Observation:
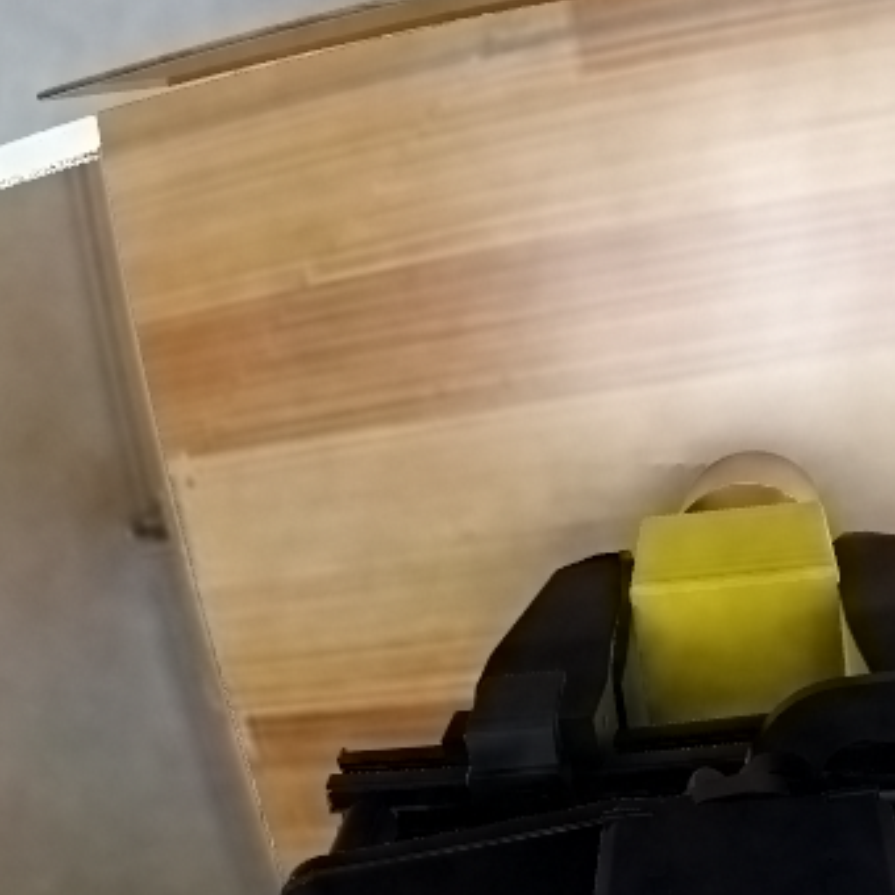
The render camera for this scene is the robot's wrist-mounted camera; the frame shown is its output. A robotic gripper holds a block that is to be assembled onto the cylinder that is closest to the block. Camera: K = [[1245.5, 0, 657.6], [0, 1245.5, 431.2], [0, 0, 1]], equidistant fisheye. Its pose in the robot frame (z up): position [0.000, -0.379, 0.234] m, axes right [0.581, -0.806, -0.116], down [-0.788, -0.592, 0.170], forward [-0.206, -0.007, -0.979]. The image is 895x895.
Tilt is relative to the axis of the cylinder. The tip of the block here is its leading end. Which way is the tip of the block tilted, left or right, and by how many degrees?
Left, 5 degrees
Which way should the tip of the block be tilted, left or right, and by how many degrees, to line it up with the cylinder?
Right, 5 degrees
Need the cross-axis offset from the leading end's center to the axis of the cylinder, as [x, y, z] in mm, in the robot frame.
[0.1, -0.2, 0.0]
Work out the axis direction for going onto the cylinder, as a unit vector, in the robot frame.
[0.00, 0.00, -1.00]
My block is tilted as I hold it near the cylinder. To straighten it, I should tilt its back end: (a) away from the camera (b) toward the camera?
b
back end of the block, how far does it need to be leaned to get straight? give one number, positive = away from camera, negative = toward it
-5°
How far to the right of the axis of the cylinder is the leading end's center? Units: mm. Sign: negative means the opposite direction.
-0.2
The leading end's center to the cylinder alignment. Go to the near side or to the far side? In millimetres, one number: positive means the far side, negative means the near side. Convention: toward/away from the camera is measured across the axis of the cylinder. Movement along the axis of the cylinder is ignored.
0.0
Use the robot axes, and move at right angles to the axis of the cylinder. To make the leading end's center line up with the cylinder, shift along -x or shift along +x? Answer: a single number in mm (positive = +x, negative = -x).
+0.1
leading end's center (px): [740, 595]
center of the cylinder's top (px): [747, 563]
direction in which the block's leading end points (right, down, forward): [0.04, -0.26, 0.96]
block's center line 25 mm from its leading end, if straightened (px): [730, 650]
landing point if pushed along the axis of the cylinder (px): [746, 563]
